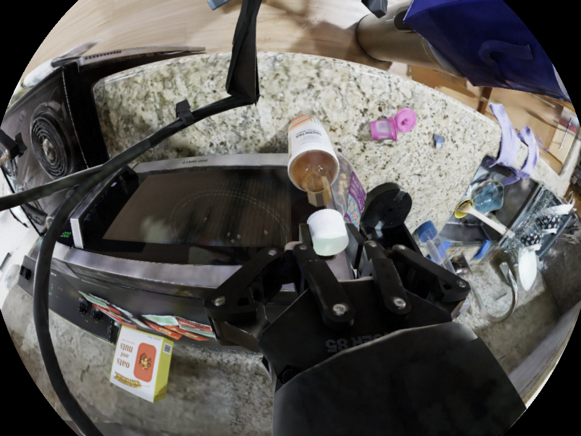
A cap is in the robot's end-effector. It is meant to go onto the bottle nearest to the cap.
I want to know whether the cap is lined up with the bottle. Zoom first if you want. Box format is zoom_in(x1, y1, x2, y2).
zoom_in(270, 140, 380, 250)
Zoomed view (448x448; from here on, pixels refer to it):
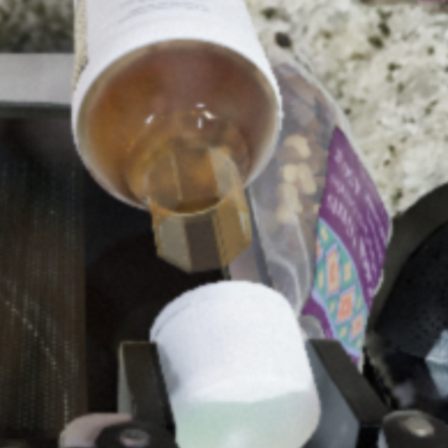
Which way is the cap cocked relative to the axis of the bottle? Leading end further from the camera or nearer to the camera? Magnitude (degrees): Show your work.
If it were straight, the cap would be seen about 45° from end-on
It's seen about 49° from end-on
Its rear end leans 49 - 45 = 4° further from the camera, so its leading end points nearer to the camera
So: nearer, 4°
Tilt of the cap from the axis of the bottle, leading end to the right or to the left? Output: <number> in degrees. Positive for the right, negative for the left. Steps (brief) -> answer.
Leading end at (222, 334)
20 mm back along its center line: (234, 412)
If it were straight, that would be at (236, 408)
The difference has a component of 2.7 px to the left
At about 5.28 px/mm, that's 2.7 / 5.28 = 0.5 mm
Its rear end leans asin(0.5 / 20) = 1° that way, so its leading end points to the right
So: 1
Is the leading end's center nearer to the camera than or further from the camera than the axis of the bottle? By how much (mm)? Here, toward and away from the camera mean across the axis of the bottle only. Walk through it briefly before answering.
Leading end at (222, 334), bottle at (203, 234)
Gap along the axis ≈ 44.0 mm
Pushed straight on, it lands at (197, 207)
Its miss has a component of 27.1 px nearer to the camera
Scale that way ≈ 3.24 px/mm
Offset = 27.1 / 3.24 = 8.4 mm
So: nearer, 8.4 mm
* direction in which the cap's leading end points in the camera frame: [-0.01, -0.73, 0.69]
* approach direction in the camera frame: [-0.02, -0.68, 0.73]
